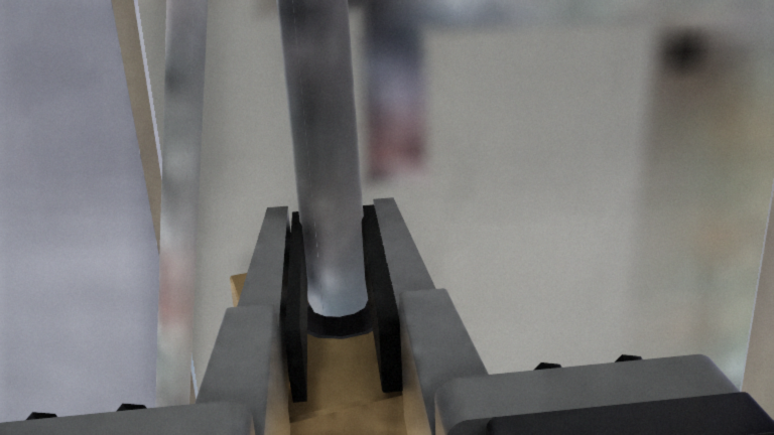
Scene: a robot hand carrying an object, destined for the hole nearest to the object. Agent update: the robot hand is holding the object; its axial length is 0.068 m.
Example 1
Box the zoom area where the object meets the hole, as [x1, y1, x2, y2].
[170, 155, 450, 435]
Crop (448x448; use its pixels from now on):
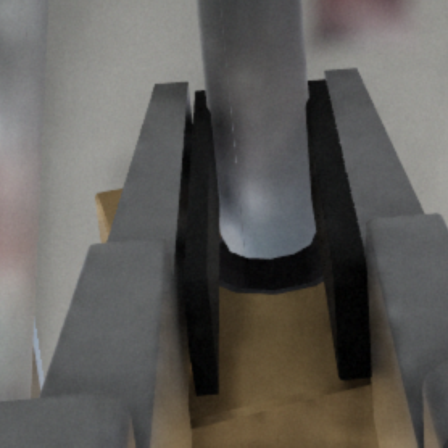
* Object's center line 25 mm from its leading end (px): [253, 47]
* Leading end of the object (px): [270, 240]
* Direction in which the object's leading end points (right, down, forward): [0.06, 0.94, 0.34]
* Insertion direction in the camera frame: [0.05, 0.94, 0.34]
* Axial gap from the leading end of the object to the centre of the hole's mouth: 0.2 mm
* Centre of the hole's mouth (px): [274, 256]
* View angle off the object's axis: 63 degrees
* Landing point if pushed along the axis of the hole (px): [270, 242]
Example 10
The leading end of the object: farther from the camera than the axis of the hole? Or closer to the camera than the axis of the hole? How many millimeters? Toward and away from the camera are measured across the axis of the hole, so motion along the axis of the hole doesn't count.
Farther, 3.7 mm
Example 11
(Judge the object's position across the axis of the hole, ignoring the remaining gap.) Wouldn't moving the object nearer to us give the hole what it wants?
Yes
